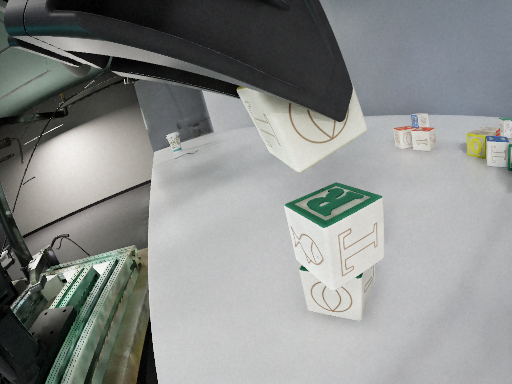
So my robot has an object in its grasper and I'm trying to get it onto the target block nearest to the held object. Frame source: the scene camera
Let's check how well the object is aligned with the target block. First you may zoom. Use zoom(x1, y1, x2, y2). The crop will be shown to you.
zoom(230, 80, 410, 260)
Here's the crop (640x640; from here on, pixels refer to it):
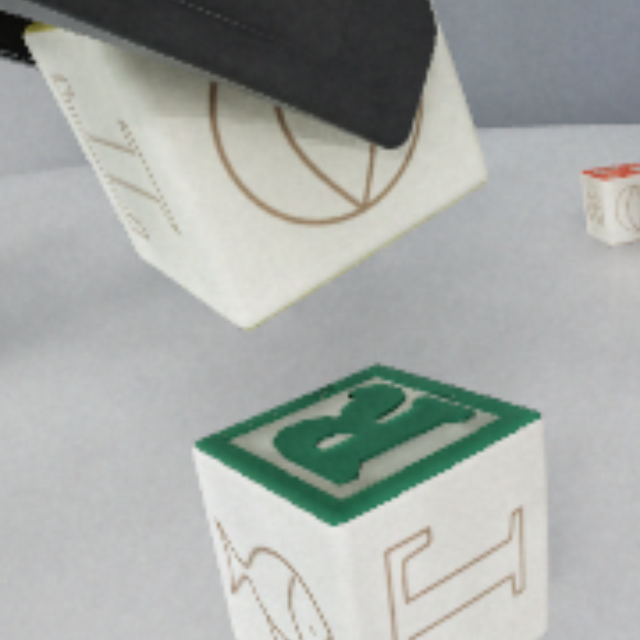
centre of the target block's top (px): x=360, y=426
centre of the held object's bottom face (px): x=303, y=222
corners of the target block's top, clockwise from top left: x=185, y=440, x=377, y=359, x=548, y=409, x=333, y=525
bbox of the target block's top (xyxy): [185, 359, 548, 525]
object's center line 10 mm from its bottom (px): x=267, y=138
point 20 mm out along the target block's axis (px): x=329, y=253
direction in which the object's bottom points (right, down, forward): [0.45, 0.77, 0.45]
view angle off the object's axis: 67 deg
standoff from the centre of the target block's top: 23.6 mm
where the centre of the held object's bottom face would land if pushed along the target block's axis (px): x=342, y=426
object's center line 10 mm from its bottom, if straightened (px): x=282, y=130
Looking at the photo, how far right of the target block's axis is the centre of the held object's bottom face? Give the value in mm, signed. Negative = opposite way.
-2.1
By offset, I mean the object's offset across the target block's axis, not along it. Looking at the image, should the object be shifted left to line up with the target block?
No
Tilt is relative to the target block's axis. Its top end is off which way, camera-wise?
Toward the camera.
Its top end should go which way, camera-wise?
Away from the camera.
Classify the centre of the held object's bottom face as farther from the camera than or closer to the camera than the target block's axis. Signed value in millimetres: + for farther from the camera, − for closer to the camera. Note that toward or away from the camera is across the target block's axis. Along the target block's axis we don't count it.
1.0
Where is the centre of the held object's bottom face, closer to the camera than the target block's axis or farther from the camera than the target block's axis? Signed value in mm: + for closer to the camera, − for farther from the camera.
-1.0
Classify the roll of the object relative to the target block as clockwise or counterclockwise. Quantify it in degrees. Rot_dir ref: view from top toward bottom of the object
clockwise, 9 deg
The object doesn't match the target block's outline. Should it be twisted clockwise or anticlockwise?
anticlockwise
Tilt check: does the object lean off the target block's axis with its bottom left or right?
right
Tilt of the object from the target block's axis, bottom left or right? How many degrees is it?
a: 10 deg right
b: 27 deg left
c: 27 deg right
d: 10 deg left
a
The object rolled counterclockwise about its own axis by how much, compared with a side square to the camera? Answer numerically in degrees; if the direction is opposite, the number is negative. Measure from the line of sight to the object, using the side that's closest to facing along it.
22
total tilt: 16 deg
